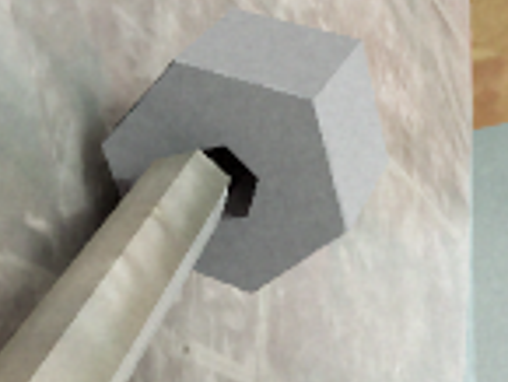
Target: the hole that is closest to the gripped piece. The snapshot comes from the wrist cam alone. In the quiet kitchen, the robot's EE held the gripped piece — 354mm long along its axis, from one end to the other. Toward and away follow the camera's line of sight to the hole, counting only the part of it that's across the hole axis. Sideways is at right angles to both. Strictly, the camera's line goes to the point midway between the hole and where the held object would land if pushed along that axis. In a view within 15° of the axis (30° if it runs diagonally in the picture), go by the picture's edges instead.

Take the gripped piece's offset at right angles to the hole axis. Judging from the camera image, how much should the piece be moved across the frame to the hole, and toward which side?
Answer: 4.8 mm toward the right
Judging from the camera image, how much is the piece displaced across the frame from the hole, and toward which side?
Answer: 4.8 mm toward the left
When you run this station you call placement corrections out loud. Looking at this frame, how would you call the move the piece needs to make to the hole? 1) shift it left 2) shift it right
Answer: 2
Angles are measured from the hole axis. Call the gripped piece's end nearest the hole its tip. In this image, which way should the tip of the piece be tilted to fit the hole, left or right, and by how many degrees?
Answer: Right, 4.0 degrees
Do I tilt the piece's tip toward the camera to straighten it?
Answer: Yes.
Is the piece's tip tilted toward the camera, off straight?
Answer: No.
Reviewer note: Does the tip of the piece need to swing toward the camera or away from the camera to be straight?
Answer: The tip needs to swing 7.4° toward the camera.
